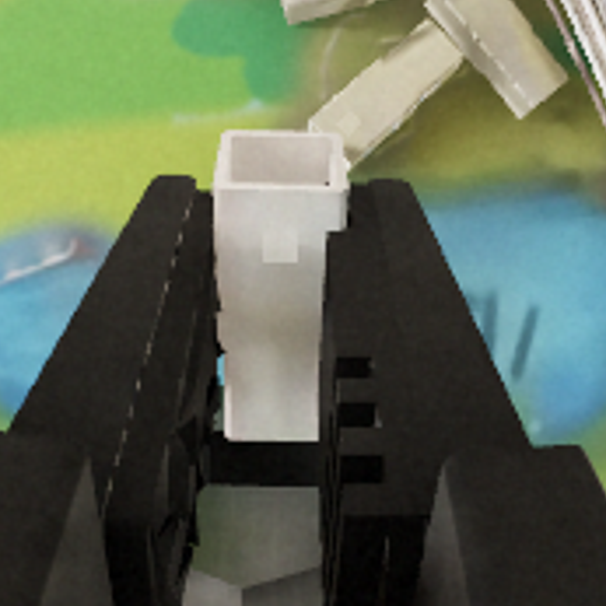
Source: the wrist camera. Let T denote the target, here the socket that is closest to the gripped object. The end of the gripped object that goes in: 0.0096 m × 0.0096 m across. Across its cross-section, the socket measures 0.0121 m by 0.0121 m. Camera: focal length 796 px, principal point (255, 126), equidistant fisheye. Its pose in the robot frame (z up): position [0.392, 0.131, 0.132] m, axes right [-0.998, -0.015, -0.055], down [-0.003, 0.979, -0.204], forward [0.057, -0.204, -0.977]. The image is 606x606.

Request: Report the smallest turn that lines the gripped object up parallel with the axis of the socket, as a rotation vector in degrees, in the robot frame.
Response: [22, 0, 1]

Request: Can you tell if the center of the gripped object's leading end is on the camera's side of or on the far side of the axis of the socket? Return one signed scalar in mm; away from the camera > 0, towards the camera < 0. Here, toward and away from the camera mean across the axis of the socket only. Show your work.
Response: Leading end at (275, 406), socket at (258, 456)
Gap along the axis ≈ 5.4 mm
Pushed straight in, it lands at (275, 458)
Its miss has a component of 1.3 px towards the camera
Scale that way ≈ 4.59 px/mm
Offset = 1.3 / 4.59 = 0.3 mm
So: -0.3

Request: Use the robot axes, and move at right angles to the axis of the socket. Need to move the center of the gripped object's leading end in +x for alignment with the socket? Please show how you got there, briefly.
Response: Move right ≈ -1.5 mm, along [-1.00, -0.01, -0.04]
Move away from the camera ≈ 0.3 mm, along [0.04, -0.25, -0.97]
x: -1.5 × -1.0 + 0.3 × 0.04 = 1.5 mm
So: yes

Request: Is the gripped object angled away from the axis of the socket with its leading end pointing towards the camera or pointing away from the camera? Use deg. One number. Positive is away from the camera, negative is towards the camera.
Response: 22

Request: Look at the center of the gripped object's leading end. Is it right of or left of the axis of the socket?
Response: right

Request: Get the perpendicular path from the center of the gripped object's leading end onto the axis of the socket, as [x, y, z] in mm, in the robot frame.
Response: [1.6, -0.1, -0.2]

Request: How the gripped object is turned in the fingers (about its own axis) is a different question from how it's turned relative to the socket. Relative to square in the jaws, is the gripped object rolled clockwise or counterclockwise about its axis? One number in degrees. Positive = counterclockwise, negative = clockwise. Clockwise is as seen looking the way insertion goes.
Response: 1

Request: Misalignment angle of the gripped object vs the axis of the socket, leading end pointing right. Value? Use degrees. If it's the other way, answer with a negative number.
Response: -1

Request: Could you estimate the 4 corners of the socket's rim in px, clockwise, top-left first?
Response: (203, 429), (321, 431), (323, 487), (187, 483)

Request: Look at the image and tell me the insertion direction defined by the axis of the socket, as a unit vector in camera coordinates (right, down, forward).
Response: [0.00, 1.00, 0.05]

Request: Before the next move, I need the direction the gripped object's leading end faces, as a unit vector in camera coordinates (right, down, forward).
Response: [0.00, 0.91, 0.42]
